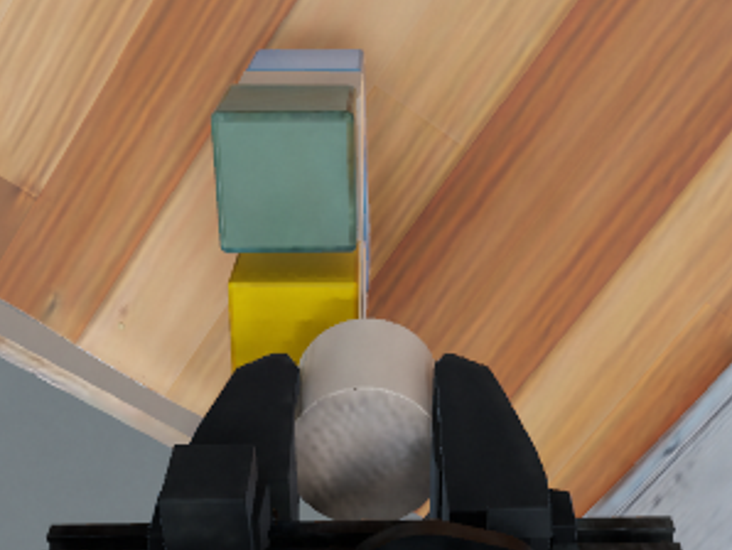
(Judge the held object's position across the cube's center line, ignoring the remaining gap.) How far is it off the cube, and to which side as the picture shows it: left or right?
16.2 mm to the right
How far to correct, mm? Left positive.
16.2 mm
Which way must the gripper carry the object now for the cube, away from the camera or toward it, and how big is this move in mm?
Away from the camera, 3.5 mm.
